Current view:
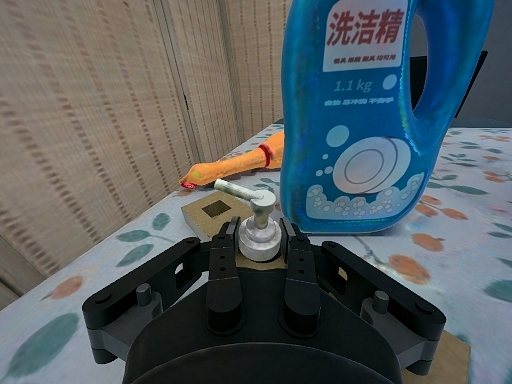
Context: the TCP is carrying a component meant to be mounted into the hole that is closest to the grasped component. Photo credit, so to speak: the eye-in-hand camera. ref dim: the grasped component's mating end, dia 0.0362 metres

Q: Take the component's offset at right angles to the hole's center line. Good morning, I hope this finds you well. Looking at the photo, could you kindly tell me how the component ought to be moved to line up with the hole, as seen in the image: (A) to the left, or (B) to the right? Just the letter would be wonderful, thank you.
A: B

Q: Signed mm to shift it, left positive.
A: -3.4 mm

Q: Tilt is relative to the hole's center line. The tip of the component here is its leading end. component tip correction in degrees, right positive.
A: 6

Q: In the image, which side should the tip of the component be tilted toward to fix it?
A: Right

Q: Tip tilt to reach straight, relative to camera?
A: 8° toward the camera.
